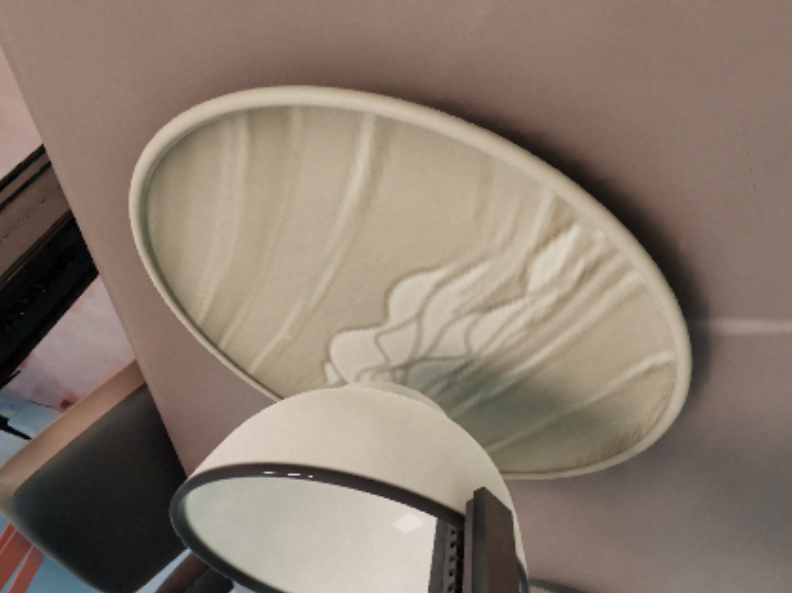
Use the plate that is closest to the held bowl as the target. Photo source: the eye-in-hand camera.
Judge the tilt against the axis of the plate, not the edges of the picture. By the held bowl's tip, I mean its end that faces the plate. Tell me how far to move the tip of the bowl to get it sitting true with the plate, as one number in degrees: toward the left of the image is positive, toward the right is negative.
-5°
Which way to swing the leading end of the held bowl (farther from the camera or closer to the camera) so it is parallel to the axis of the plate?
closer
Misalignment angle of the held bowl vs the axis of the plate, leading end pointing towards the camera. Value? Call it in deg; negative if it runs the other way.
-9
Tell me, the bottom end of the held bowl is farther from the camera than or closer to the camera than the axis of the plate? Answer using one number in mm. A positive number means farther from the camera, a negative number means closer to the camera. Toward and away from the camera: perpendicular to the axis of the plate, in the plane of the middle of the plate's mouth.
+22
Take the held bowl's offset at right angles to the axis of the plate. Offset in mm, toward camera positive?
-22 mm
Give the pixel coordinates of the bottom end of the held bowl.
(390, 419)
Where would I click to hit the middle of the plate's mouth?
(391, 350)
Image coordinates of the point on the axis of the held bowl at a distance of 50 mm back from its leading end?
(354, 543)
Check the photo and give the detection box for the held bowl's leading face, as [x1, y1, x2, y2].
[329, 379, 451, 454]
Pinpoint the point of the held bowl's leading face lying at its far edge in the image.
(377, 449)
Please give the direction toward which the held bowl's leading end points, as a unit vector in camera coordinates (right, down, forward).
[0.18, -0.72, 0.67]
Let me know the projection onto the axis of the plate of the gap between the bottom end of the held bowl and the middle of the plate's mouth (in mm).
16 mm
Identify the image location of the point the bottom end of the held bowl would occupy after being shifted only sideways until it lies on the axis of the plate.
(375, 385)
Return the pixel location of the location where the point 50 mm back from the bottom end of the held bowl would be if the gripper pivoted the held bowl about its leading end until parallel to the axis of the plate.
(338, 545)
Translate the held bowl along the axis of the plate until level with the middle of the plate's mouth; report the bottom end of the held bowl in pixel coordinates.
(403, 386)
